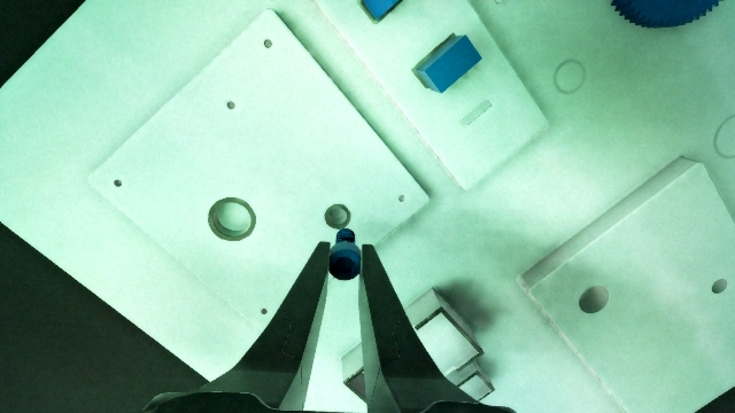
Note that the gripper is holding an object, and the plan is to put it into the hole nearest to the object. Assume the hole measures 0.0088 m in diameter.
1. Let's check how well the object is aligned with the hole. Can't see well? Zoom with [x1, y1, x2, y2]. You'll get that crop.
[290, 180, 410, 300]
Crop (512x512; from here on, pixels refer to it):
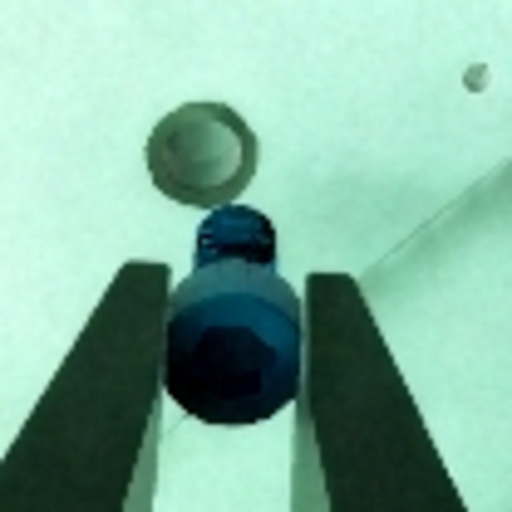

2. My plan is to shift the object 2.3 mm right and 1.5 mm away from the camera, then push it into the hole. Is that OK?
No. That move goes the wrong way. Tilt the object's tail end 4° right, pivoting on its leading end. Shift the object 2.3 mm left and 1.5 mm away from the camera. Then push it straight in.

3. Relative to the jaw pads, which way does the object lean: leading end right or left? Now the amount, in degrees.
0°
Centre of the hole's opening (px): (202,155)
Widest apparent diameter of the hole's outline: 79 px
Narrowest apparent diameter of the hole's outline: 73 px
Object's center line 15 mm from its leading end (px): (234,301)
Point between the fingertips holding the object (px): (225,303)
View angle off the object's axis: 22°
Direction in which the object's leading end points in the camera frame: [-0.04, -0.30, 0.95]
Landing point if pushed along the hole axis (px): (220,140)
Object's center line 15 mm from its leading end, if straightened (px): (246,304)
